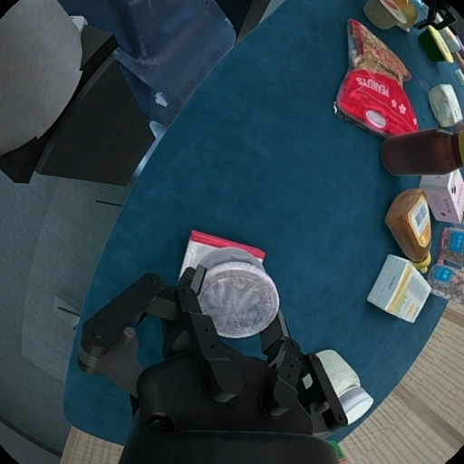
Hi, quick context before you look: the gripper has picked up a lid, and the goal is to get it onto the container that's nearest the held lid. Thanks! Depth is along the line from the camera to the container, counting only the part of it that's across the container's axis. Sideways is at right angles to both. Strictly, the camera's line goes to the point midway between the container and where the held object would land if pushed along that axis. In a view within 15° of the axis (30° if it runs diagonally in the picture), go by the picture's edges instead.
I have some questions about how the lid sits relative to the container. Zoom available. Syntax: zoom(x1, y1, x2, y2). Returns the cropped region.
zoom(160, 240, 290, 370)
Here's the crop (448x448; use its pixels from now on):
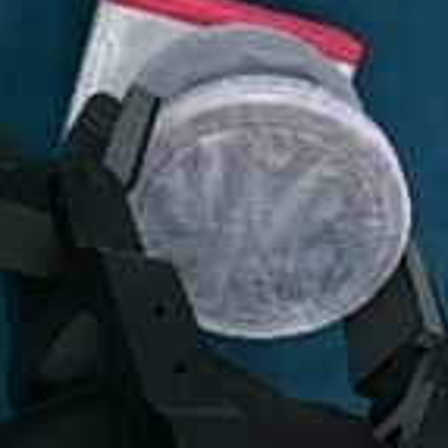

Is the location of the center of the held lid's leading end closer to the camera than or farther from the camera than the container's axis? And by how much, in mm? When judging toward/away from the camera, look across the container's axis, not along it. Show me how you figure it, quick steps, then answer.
Leading end at [260, 206], container at [250, 172]
Gap along the axis ≈ 9.3 mm
Pushed straight on, it lands at [251, 188]
Its miss has a component of 14.3 px farther from the camera
Scale that way ≈ 3.86 px/mm
Offset = 14.3 / 3.86 = 3.7 mm
=> 3.7 mm farther

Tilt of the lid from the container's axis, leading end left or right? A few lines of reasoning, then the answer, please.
Leading end at [260, 206]
10 mm back along its center line: [260, 232]
If it were straight, that would be at [270, 227]
The difference has a component of 11.7 px left
At about 4.86 px/mm, that's 11.7 / 4.86 = 2.4 mm
Its back end leans asin(2.4 / 10) = 14° that way, so its leading end points right
=> right
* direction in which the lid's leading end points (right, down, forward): [0.02, -0.26, 0.97]
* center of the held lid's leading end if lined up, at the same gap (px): [259, 190]
